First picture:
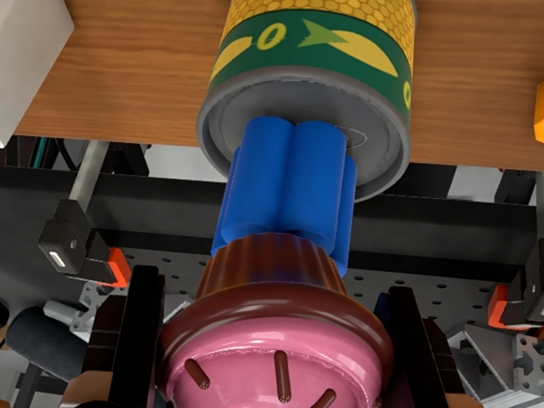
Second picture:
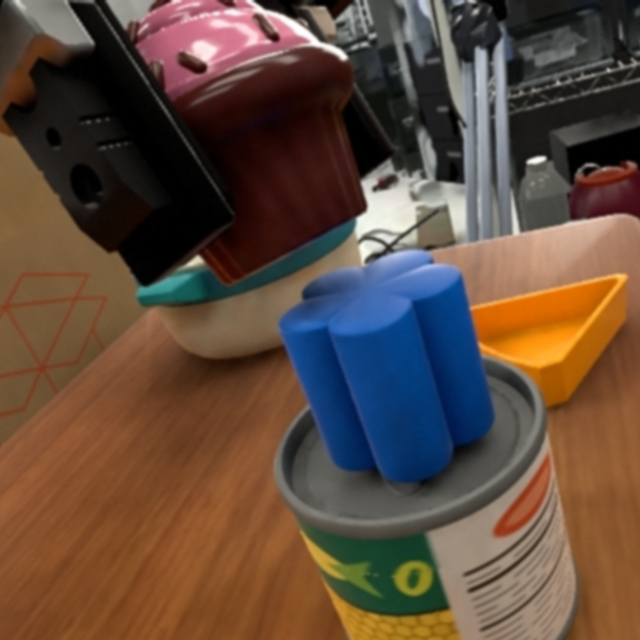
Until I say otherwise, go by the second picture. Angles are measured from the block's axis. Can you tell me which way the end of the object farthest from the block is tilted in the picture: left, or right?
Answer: Left
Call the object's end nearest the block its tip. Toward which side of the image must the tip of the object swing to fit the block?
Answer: Left
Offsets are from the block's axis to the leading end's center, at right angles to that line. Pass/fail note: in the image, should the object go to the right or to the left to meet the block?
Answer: To the right
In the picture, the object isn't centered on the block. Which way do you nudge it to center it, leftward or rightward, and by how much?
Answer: Rightward, 10.7 mm
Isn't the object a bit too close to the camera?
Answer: No
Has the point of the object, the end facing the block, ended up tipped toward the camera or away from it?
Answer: Toward the camera
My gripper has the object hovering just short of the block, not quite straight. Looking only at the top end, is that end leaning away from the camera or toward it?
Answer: Away from the camera.
